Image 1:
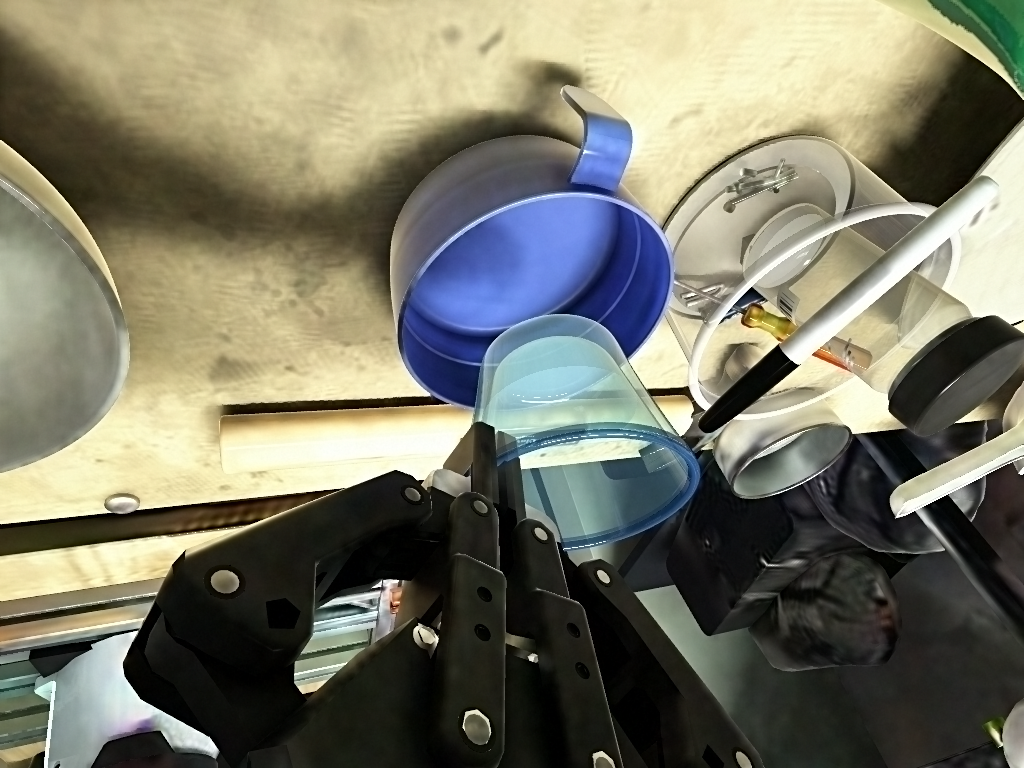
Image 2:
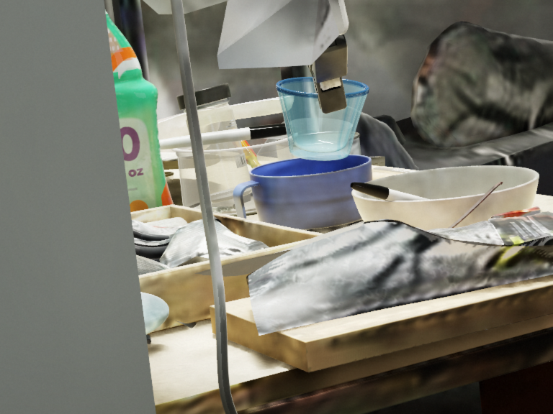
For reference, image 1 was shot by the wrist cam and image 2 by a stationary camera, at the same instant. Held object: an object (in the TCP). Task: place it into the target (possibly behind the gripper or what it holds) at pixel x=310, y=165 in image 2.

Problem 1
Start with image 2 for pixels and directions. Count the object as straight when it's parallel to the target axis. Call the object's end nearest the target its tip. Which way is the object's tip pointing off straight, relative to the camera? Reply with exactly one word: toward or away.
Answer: away

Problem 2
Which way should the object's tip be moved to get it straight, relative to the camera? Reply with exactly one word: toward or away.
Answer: toward

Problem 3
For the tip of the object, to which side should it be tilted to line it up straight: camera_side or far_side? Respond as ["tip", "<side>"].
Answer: ["tip", "camera_side"]

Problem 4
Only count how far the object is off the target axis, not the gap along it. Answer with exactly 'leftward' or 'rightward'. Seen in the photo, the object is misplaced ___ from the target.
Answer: rightward

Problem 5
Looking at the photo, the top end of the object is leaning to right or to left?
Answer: right

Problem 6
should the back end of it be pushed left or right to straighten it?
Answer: left

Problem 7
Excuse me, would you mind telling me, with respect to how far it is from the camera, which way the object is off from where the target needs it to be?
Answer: Too far from the camera

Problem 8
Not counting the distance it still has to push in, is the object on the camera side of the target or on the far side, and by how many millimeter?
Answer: On the far side, 11 mm.

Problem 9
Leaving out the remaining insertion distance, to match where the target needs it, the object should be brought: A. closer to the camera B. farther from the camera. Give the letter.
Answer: A
